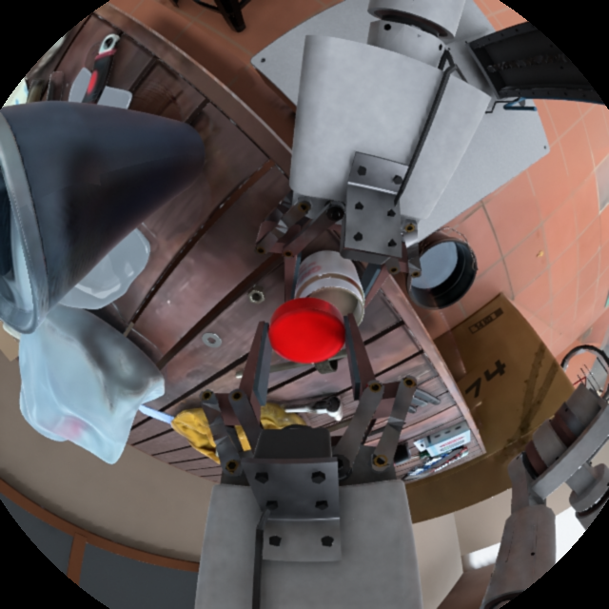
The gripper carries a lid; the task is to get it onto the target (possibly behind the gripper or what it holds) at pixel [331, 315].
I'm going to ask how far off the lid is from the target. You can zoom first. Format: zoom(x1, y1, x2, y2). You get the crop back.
zoom(220, 240, 390, 410)
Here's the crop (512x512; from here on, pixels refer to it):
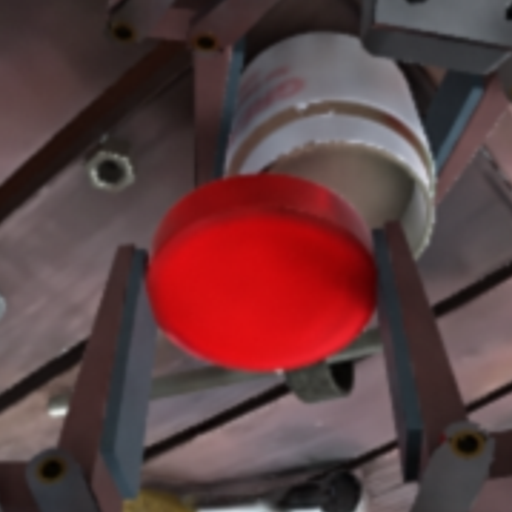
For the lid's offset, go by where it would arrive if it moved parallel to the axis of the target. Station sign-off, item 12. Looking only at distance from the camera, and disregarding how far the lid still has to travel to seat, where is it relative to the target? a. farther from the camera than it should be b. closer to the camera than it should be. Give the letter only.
a
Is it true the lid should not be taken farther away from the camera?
Yes
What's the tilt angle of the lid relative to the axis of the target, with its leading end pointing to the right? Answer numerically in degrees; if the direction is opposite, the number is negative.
-0.2
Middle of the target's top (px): (334, 226)
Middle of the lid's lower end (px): (262, 262)
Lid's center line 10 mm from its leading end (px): (262, 291)
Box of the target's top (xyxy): [233, 141, 433, 299]
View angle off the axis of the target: 39.1 deg
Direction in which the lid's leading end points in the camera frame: [0.00, -0.61, 0.79]
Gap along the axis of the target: 6.5 mm
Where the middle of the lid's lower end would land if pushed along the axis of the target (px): (262, 246)
